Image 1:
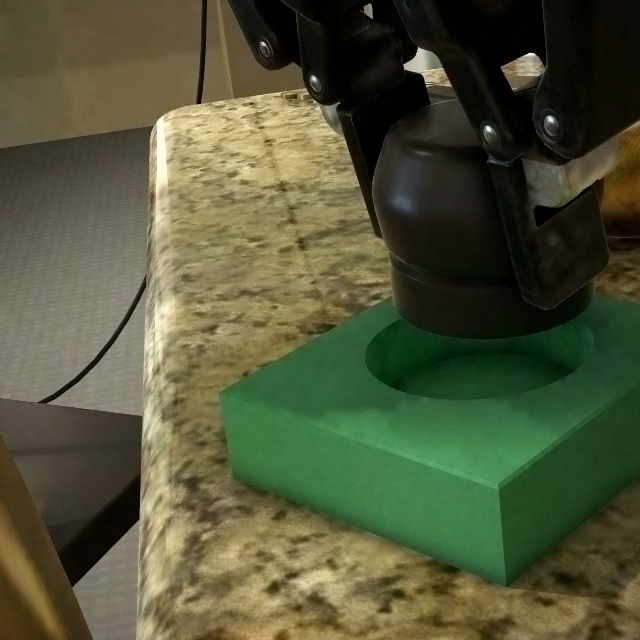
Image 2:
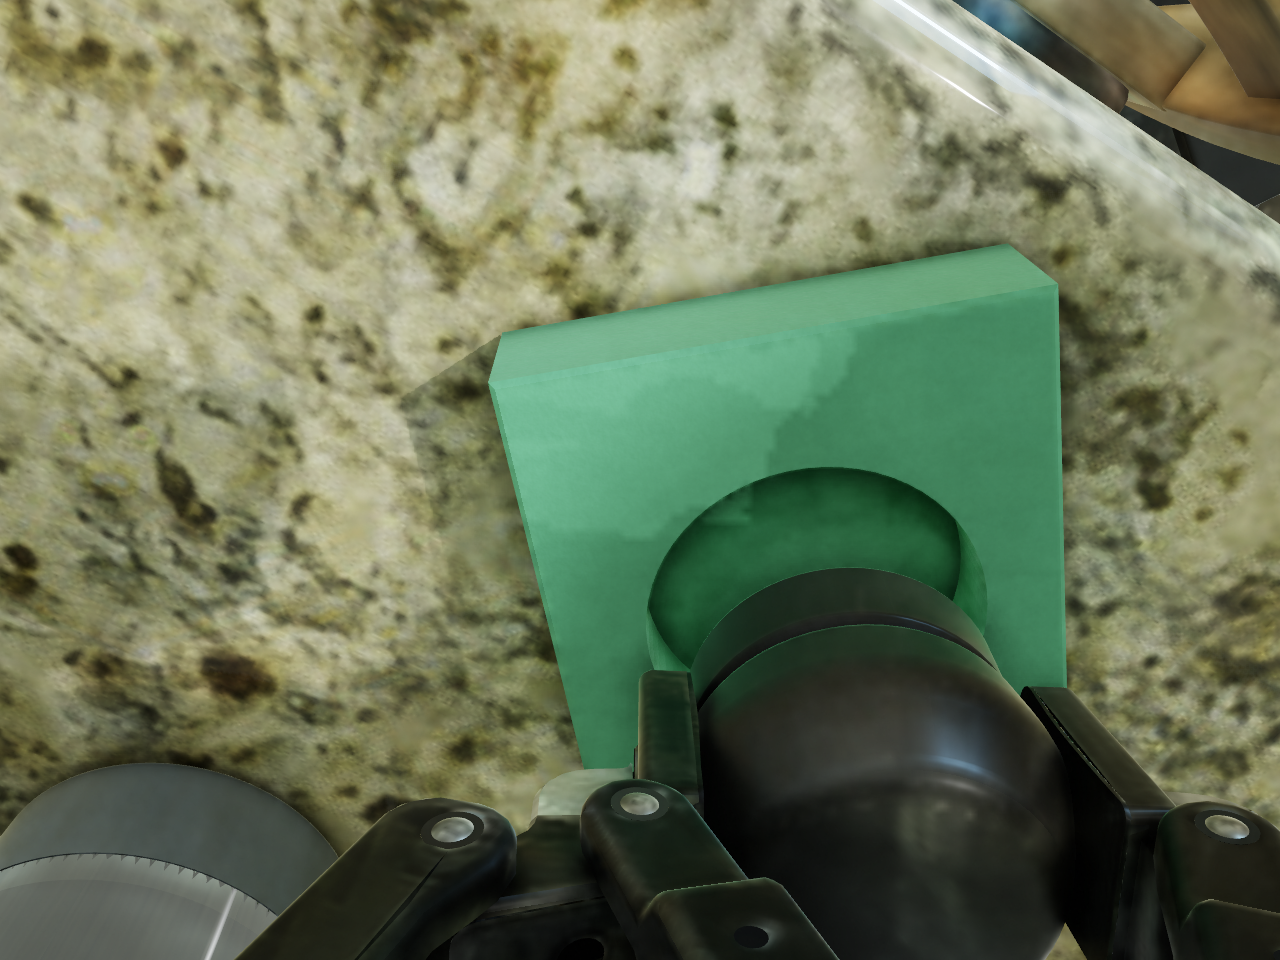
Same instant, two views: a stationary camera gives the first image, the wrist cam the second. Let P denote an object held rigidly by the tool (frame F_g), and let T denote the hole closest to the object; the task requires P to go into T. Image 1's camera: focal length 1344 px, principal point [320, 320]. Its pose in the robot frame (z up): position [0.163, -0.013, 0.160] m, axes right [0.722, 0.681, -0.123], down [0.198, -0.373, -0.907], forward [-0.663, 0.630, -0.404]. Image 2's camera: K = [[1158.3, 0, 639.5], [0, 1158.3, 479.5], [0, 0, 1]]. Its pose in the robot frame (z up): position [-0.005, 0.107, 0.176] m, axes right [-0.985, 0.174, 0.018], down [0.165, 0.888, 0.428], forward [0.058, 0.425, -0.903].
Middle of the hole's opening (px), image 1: [477, 345]
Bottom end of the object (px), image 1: [493, 296]
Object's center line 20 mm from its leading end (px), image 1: [489, 217]
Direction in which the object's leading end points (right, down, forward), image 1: [0.10, 0.90, 0.42]
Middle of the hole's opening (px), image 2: [816, 623]
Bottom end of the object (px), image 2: [839, 700]
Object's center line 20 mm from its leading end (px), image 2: [860, 789]
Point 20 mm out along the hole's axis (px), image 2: [839, 700]
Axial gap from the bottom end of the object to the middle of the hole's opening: 9.1 mm
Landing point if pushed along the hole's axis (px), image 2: [829, 666]
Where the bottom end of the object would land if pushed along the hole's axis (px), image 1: [495, 331]
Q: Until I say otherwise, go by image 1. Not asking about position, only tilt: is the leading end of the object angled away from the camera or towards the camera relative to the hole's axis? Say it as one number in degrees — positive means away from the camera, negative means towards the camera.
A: 1.1
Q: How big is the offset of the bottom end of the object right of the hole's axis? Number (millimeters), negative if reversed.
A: 4.5
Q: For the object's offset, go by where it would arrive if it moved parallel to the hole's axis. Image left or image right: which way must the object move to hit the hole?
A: Image left
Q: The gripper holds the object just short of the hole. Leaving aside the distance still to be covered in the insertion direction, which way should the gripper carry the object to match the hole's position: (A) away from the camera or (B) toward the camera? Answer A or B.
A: B
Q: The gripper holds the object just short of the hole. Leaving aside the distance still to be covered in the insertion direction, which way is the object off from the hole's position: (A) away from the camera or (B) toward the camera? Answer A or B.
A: A
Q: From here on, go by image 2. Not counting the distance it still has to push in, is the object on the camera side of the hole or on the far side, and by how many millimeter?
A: On the far side, 8.5 mm.
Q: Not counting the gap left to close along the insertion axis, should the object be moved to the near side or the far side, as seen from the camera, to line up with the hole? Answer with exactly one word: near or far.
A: near
